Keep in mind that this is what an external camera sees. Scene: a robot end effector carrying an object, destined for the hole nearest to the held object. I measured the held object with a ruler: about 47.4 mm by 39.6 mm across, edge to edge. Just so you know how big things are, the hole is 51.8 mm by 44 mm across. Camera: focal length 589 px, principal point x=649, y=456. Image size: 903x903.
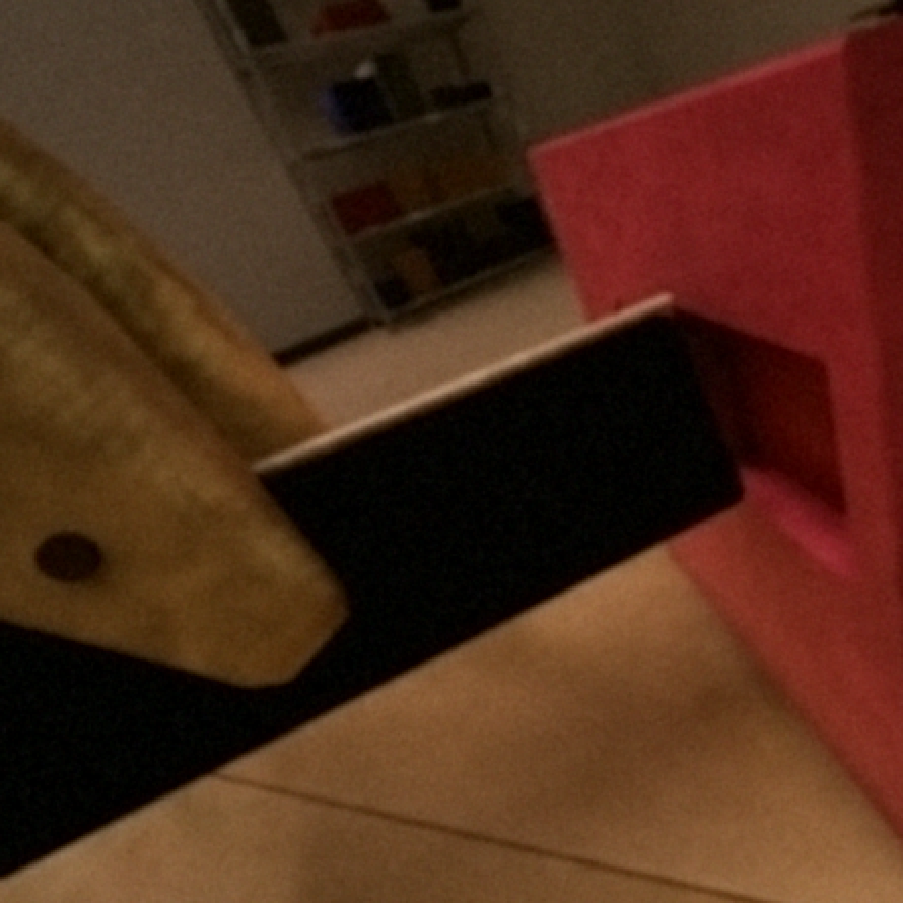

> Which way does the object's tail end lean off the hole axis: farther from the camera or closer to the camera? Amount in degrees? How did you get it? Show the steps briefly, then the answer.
If it were straight, the object would be seen about 73° from end-on
It's seen about 74° from end-on
Its tail end leans 74 - 73 = 1° farther from the camera, so its leading end points closer to the camera
Answer: farther, 1°

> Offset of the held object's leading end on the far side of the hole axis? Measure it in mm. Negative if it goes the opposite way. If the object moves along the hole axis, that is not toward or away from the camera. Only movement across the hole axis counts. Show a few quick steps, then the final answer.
Leading end at x=675, y=401, hole at x=755, y=434
Gap along the axis ≈ 7.4 mm
Pushed straight in, it lands at x=705, y=387
Its miss has a component of 25.6 px farther from the camera
Scale that way ≈ 1.79 px/mm
Offset = 25.6 / 1.79 = 14.3 mm
Answer: 14.3

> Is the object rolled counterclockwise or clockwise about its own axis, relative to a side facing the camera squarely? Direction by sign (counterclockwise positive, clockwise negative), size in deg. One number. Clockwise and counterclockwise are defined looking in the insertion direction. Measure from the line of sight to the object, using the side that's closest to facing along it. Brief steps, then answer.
Across its leading end, its midline runs from x=639, y=315 to x=710, y=483
Square to the camera, that would run from x=637, y=317 to x=713, y=484
So it's rolled about 5° clockwise
Answer: -5

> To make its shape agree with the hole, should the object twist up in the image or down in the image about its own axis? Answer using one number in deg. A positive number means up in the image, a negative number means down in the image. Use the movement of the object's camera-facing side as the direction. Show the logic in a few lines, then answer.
Across its leading end, its midline runs from x=639, y=315 to x=710, y=483
Matched to the hole, that would run from x=650, y=315 to x=698, y=475
So it's rolled about 21° up in the image
Answer: -21
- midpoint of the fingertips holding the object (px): x=368, y=546
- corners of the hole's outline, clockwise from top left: x=670, y=305, x=825, y=361, x=859, y=591, x=717, y=474
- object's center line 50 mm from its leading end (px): x=453, y=503
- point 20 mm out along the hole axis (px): x=664, y=478
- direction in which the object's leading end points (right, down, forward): [0.89, -0.42, 0.20]
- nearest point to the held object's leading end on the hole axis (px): x=723, y=450
